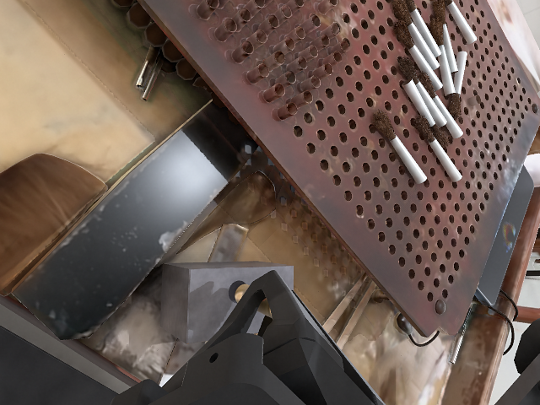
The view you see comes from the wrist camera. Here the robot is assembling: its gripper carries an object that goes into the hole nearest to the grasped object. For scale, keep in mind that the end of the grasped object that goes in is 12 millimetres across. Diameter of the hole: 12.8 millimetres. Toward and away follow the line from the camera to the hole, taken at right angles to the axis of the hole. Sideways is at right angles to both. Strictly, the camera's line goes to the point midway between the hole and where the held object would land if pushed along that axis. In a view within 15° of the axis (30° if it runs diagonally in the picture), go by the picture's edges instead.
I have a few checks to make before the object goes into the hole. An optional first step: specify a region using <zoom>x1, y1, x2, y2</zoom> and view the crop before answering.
<zoom>190, 230, 290, 330</zoom>
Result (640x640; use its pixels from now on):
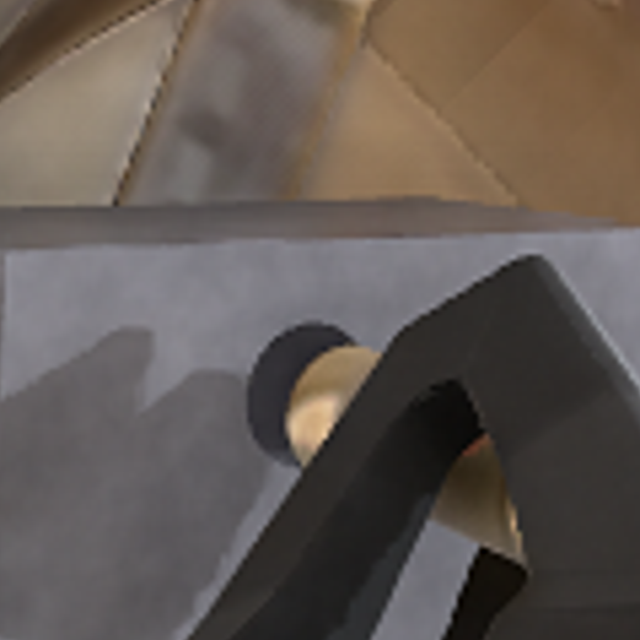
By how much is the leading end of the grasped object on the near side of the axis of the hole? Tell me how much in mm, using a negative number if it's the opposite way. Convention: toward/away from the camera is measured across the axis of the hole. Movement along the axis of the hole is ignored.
4.4
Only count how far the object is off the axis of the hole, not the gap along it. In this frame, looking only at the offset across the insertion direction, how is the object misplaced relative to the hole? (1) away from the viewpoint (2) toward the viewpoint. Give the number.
2
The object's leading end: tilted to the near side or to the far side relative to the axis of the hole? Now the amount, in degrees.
Near side, 0.4°
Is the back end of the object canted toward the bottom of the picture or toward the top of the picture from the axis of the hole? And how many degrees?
Down, 0.8°
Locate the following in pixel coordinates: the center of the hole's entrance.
(309, 395)
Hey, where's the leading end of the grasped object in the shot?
(342, 412)
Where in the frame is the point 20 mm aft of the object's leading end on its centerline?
(471, 453)
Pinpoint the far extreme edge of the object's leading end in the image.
(396, 427)
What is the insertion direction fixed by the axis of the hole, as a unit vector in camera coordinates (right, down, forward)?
[-0.56, 0.07, 0.83]
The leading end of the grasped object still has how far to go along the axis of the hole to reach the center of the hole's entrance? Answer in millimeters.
13.7 mm
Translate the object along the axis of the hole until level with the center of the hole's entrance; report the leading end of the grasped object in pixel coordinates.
(266, 391)
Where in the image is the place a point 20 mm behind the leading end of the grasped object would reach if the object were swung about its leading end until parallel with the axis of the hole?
(471, 449)
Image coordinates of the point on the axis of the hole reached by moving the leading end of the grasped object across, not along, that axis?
(387, 416)
